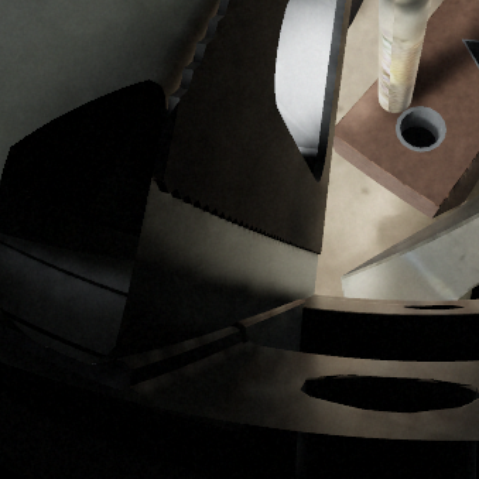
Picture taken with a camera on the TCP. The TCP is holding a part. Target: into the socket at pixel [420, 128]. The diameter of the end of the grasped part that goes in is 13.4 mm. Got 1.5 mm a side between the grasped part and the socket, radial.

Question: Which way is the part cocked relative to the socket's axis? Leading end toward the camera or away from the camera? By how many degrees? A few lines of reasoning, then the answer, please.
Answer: Leading end at [395, 97]
50 mm back along its center line: [400, 56]
If it were straight, that would be at [400, 44]
The difference has a component of 11.5 px toward the camera
At about 2.68 px/mm, that's 11.5 / 2.68 = 4.3 mm
Its tail end leans asin(4.3 / 50) = 5° that way, so its leading end points away from the camera
Answer: away, 5°
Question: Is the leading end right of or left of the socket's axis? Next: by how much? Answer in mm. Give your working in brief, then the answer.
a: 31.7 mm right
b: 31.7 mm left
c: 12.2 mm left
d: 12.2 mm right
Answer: Leading end at [395, 97], socket at [420, 128]
Gap along the axis ≈ 0.6 mm
Pushed straight in, it lands at [394, 98]
Its miss has a component of 30.7 px left
Scale that way ≈ 2.51 px/mm
Offset = 30.7 / 2.51 = 12.2 mm
Answer: c
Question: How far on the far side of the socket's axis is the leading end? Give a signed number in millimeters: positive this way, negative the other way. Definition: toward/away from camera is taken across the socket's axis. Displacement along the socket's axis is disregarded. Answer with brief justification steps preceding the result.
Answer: Leading end at [395, 97], socket at [420, 128]
Gap along the axis ≈ 0.6 mm
Pushed straight in, it lands at [394, 98]
Its miss has a component of 26.3 px away from the camera
Scale that way ≈ 2.25 px/mm
Offset = 26.3 / 2.25 = 11.7 mm
Answer: +11.7
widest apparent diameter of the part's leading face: 33 px
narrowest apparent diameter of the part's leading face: 30 px
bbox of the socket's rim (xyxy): [400, 110, 441, 147]
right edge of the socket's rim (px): [441, 131]
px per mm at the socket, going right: 2.5
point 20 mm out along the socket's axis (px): [424, 112]
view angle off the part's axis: 16°
